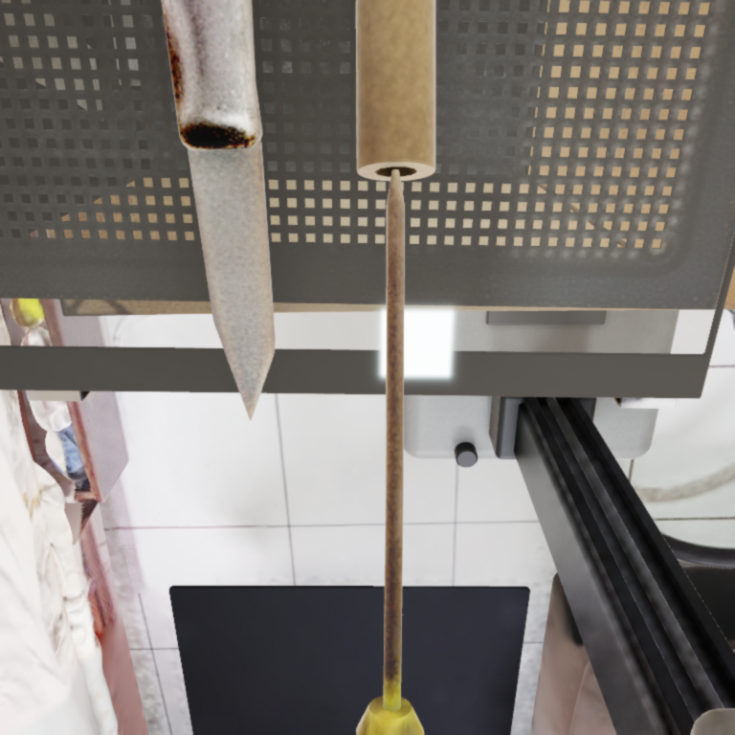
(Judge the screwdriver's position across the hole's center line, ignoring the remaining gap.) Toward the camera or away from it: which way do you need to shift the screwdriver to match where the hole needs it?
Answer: Away
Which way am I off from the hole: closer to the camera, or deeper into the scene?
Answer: Closer to the camera.
